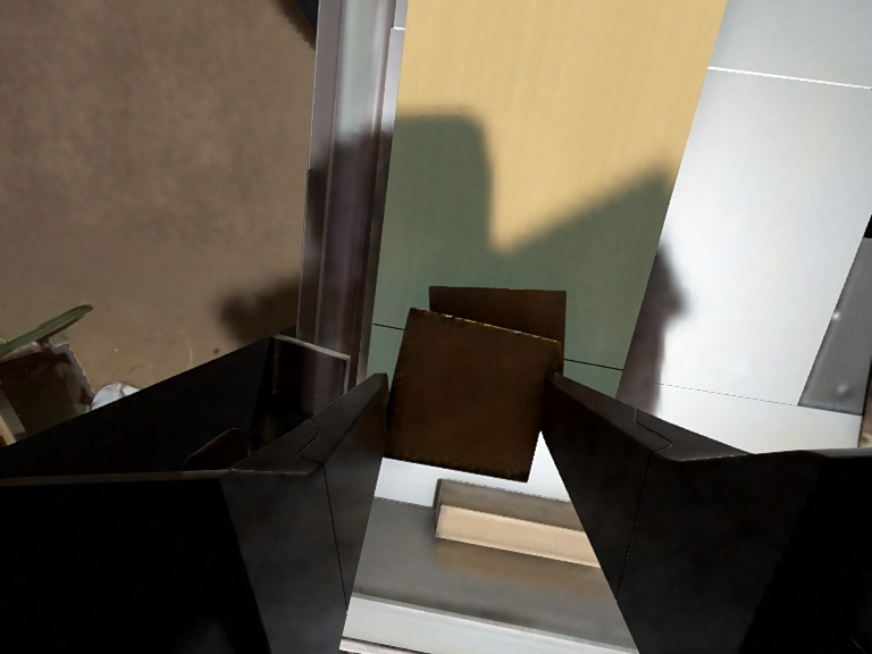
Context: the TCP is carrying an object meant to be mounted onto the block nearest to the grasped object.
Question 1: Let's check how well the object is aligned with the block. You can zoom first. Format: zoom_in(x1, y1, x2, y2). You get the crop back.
zoom_in(270, 190, 600, 520)
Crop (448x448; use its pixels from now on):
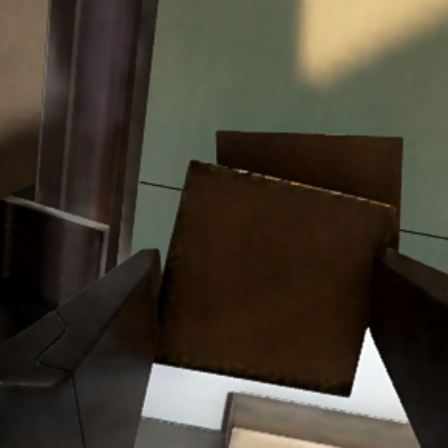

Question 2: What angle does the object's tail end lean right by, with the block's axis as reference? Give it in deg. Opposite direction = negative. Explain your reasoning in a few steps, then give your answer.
Leading end at [259, 266]
10 mm back along its center line: [262, 283]
If it were straight, that would be at [259, 282]
The difference has a component of 2.7 px right
At about 4.46 px/mm, that's 2.7 / 4.46 = 0.6 mm
Its tail end leans asin(0.6 / 10) = 3° that way, so its leading end points left
Final answer: 3

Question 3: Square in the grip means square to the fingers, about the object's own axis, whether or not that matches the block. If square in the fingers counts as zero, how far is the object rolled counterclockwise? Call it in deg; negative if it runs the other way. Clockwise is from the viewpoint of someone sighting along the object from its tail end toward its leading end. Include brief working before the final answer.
Across its leading end, its midline runs from [165, 245] to [350, 286]
Square in the fingers, that would run from [163, 268] to [354, 264]
So it's rolled about 15° clockwise
Final answer: -15

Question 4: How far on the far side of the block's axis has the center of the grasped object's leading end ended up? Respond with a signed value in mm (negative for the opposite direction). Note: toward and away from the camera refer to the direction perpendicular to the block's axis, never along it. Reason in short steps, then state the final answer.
Leading end at [259, 266], block at [308, 219]
Gap along the axis ≈ 7.5 mm
Pushed straight on, it lands at [259, 255]
Its miss has a component of 27.9 px to the far side
Scale that way ≈ 3.71 px/mm
Offset = 27.9 / 3.71 = 7.5 mm
Final answer: 7.5

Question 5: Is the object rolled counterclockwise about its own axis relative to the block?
No

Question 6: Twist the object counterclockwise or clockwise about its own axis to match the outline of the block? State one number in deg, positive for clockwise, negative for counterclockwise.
-15
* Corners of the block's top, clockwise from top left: [213, 130], [406, 124], [398, 305], [221, 305]
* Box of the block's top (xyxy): [213, 124, 406, 305]
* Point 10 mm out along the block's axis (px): [313, 231]
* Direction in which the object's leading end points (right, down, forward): [0.00, -0.22, 0.98]
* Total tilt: 4°
